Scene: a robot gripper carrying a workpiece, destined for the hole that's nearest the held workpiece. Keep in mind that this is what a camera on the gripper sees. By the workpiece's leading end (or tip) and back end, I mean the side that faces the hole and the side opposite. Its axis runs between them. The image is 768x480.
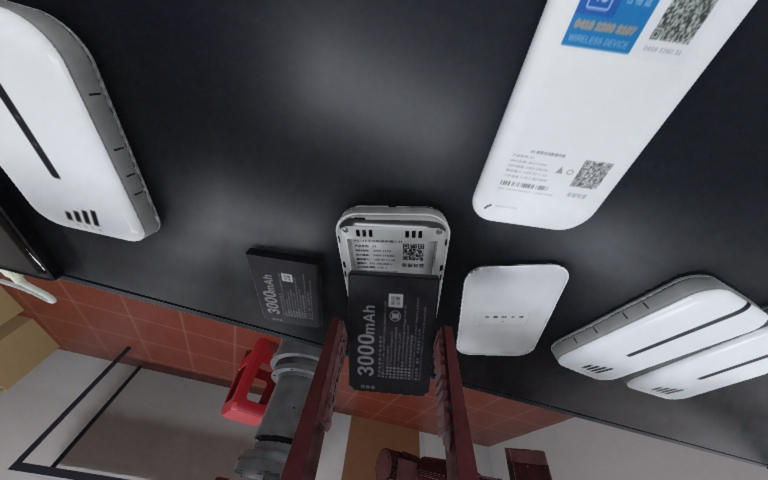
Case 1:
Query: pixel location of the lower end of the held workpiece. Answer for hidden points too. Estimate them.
(391, 332)
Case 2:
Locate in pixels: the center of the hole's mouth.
(392, 287)
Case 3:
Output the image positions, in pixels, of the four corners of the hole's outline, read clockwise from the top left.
(346, 238), (438, 240), (427, 325), (359, 321)
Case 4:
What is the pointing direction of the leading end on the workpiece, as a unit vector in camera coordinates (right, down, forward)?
[0.07, -0.24, 0.97]
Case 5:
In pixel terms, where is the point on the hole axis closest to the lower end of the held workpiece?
(389, 320)
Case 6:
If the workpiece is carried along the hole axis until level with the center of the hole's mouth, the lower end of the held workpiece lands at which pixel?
(393, 299)
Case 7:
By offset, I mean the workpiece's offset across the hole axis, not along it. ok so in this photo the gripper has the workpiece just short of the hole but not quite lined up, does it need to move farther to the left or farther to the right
farther to the left
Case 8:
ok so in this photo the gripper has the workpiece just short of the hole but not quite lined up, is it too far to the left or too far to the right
too far to the right
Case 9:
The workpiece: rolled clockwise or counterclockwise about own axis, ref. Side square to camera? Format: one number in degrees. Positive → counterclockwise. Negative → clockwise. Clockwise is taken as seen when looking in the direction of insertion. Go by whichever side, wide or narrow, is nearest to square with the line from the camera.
1
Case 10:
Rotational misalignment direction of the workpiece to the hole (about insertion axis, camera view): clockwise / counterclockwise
clockwise
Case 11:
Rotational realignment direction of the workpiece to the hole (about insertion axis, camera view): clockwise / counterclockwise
counterclockwise
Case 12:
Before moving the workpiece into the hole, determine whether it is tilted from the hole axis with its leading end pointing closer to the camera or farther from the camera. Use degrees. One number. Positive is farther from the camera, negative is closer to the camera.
23
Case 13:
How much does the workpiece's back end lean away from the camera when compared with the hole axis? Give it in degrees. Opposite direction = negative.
-23
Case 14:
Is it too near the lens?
No
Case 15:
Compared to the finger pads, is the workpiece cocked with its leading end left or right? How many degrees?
left, 1°
